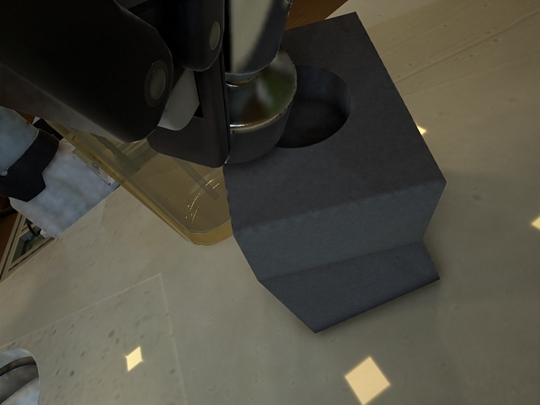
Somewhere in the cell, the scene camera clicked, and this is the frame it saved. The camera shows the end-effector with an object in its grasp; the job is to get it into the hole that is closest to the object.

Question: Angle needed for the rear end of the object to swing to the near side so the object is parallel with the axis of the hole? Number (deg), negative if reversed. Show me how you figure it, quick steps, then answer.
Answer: If it were straight, the object would be seen about 46° from end-on
It's seen about 36° from end-on
Its rear end leans 46 - 36 = 10° to the near side, so its leading end points to the far side
Final answer: -10
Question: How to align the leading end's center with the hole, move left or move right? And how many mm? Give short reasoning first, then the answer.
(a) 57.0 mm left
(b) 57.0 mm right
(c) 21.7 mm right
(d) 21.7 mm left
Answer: Leading end at (227, 113), hole at (295, 103)
Gap along the axis ≈ 8.0 mm
Pushed straight in, it lands at (234, 130)
Its miss has a component of 66.0 px left
Scale that way ≈ 3.04 px/mm
Offset = 66.0 / 3.04 = 21.7 mm
Final answer: c
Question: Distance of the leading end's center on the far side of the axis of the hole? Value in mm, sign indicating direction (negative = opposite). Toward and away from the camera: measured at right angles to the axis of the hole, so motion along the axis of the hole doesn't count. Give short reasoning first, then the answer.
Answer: Leading end at (227, 113), hole at (295, 103)
Gap along the axis ≈ 8.0 mm
Pushed straight in, it lands at (234, 130)
Its miss has a component of 11.4 px to the near side
Scale that way ≈ 2.25 px/mm
Offset = 11.4 / 2.25 = 5.1 mm
Final answer: -5.1
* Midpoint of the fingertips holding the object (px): (218, 101)
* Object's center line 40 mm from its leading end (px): (237, 2)
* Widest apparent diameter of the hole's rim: 111 px
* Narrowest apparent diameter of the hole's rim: 81 px
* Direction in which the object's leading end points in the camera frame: [-0.15, 0.39, 0.91]
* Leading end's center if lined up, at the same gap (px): (292, 85)
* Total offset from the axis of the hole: 22.3 mm
